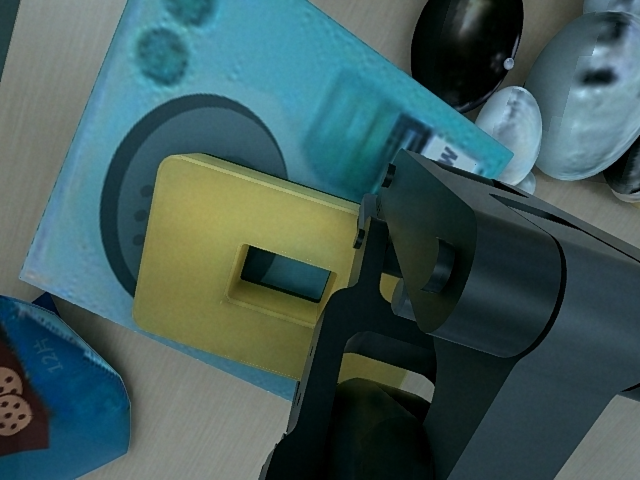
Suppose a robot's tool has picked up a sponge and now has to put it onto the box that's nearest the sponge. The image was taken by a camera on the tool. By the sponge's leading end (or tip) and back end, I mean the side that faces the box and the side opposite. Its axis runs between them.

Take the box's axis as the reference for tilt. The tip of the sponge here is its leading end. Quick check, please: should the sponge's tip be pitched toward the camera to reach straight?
Yes

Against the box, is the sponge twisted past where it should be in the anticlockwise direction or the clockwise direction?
anticlockwise

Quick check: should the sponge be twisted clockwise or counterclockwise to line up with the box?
clockwise

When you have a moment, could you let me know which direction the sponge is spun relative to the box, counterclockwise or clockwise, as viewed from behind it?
Counterclockwise

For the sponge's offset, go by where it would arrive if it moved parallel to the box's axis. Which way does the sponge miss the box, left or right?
right

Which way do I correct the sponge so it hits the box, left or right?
left

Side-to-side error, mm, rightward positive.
13.7 mm

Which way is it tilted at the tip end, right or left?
right

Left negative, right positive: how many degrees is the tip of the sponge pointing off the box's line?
6°

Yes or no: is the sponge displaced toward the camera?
No

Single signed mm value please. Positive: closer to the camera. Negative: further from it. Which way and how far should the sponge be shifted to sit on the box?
17.9

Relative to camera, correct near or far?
Near
